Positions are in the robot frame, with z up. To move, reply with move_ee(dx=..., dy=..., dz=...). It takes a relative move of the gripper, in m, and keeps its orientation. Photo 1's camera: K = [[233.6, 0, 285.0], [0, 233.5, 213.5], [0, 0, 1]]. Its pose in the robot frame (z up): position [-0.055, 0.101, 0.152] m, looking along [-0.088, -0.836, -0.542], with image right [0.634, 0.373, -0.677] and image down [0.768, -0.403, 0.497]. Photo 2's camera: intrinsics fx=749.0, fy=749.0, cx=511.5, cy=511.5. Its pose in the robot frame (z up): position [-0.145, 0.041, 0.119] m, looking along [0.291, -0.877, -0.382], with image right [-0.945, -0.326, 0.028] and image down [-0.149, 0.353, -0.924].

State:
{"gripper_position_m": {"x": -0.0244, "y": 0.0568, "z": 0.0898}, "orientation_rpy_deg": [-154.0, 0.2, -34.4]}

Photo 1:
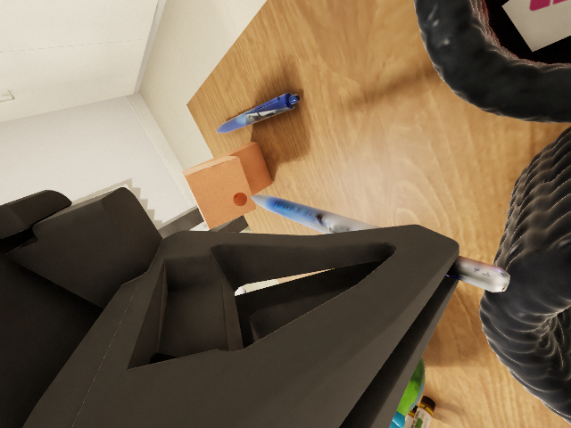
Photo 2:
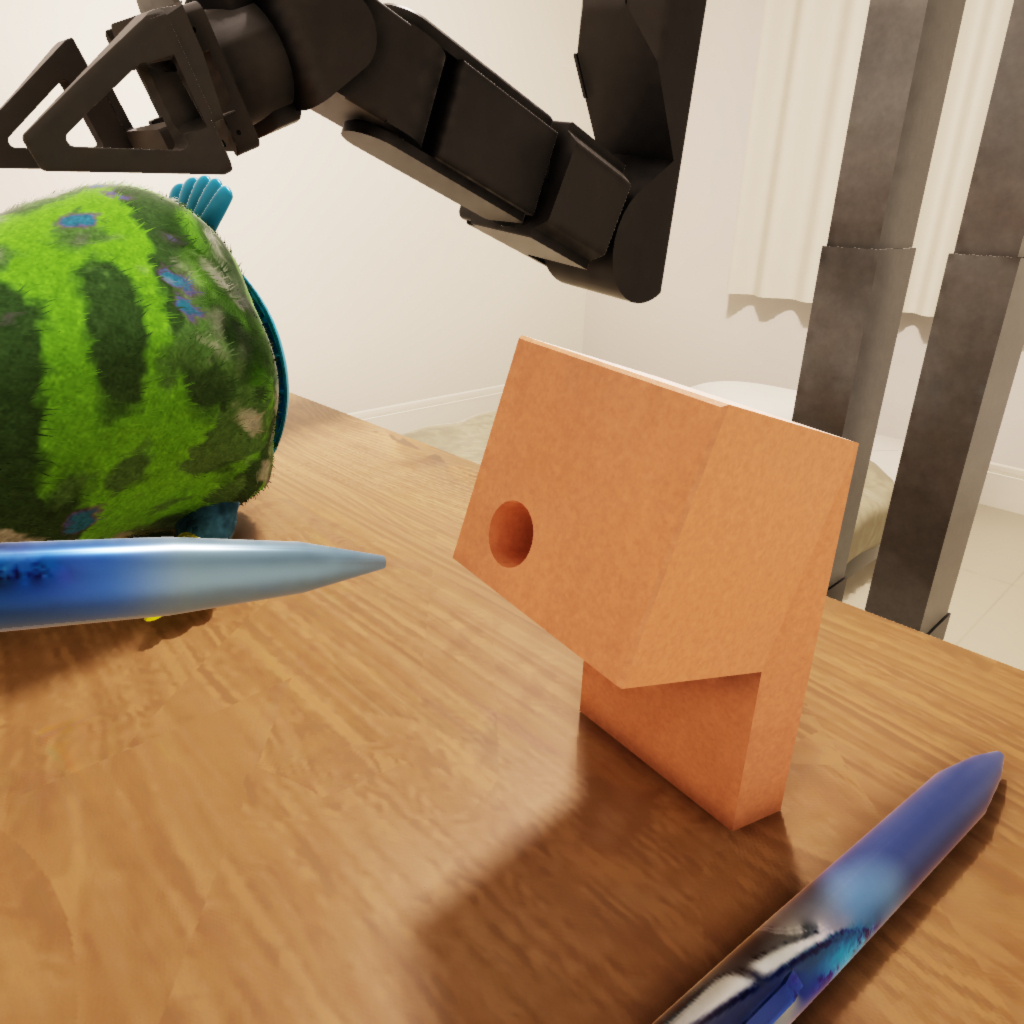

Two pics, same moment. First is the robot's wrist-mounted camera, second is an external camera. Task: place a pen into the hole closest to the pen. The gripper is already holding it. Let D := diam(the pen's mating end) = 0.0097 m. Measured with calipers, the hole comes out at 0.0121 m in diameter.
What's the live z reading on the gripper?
0.0898
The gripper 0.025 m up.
move_ee(dx=0.0000, dy=0.0000, dz=0.0250)
